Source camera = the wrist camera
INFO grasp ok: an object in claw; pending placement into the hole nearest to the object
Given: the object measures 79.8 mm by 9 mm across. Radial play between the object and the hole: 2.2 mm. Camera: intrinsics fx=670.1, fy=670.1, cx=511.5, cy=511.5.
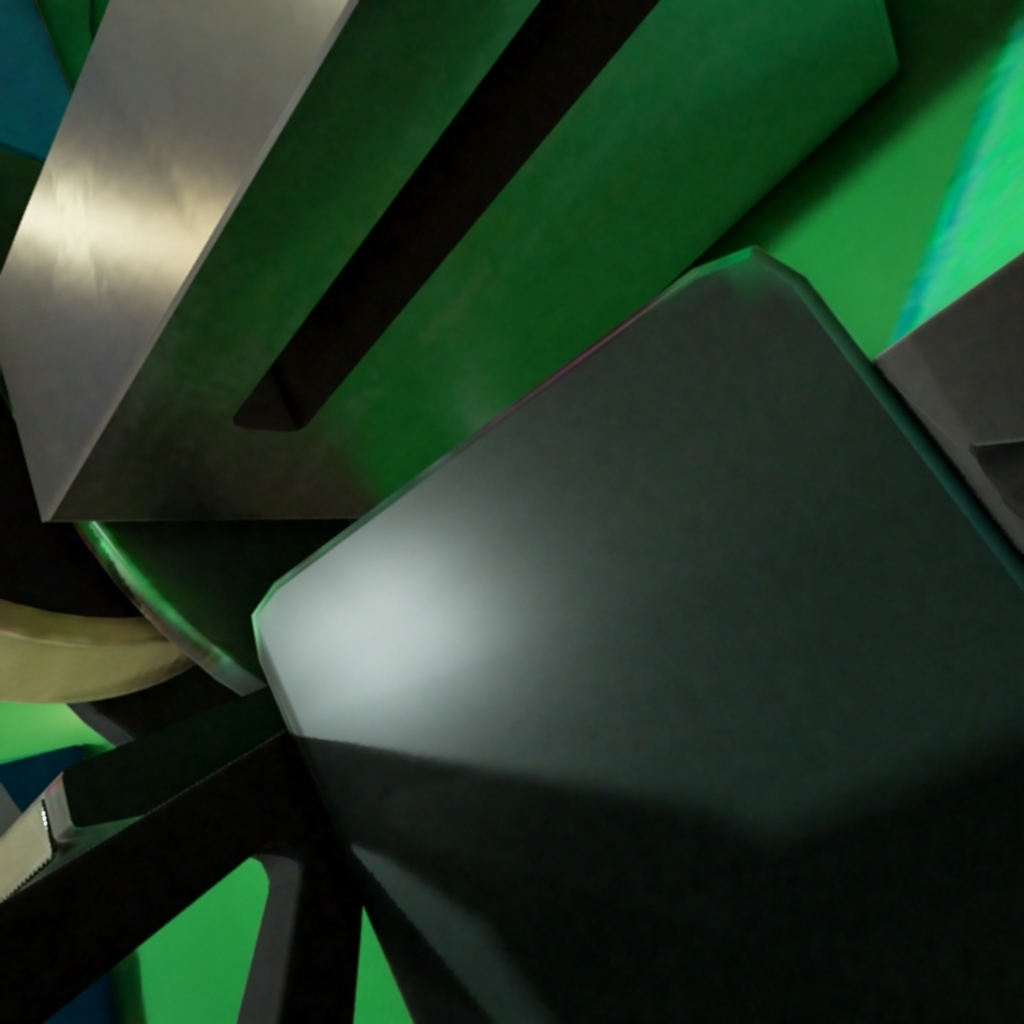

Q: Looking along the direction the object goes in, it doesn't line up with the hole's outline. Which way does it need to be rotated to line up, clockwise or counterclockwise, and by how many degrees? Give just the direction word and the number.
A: counterclockwise 12

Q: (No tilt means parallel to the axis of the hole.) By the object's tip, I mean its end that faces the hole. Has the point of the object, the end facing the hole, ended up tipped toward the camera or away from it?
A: Toward the camera

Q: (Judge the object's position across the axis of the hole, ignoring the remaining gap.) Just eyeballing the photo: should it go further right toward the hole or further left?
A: It should go further right.

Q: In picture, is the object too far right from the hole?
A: No

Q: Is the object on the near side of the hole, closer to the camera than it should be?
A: No
